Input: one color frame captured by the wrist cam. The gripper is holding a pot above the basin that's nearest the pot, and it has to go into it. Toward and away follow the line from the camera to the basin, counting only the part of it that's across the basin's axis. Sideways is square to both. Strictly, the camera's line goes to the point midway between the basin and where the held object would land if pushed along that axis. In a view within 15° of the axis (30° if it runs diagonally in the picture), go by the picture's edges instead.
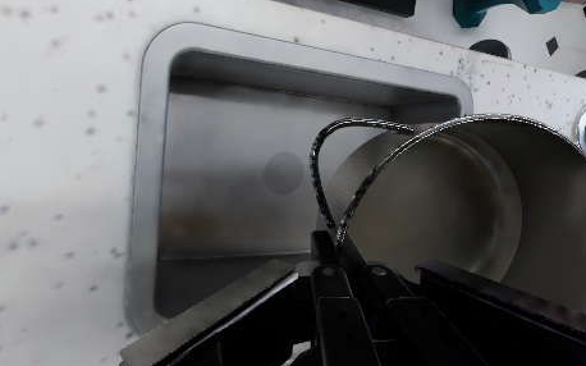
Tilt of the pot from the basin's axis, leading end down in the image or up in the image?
Up
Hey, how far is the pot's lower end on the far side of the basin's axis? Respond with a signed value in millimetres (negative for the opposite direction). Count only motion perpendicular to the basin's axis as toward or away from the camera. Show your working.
Leading end at [409, 222], basin at [330, 195]
Gap along the axis ≈ 46.1 mm
Pushed straight in, it lands at [360, 202]
Its miss has a component of 30.4 px farther from the camera
Scale that way ≈ 1.14 px/mm
Offset = 30.4 / 1.14 = 26.7 mm
Final answer: +26.7
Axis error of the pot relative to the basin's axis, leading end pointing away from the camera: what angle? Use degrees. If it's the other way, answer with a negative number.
+17
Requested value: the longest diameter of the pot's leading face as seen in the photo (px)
175 px
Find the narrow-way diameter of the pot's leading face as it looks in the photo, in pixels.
159 px
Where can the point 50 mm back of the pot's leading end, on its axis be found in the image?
[462, 254]
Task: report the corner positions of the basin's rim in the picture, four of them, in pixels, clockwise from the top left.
[171, 46], [463, 98], [430, 290], [151, 326]
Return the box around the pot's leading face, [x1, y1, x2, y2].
[323, 135, 490, 302]
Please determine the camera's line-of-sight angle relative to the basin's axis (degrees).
36 degrees
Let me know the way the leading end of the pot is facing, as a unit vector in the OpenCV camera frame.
[-0.10, -0.14, 0.99]
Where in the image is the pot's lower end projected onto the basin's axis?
[375, 214]
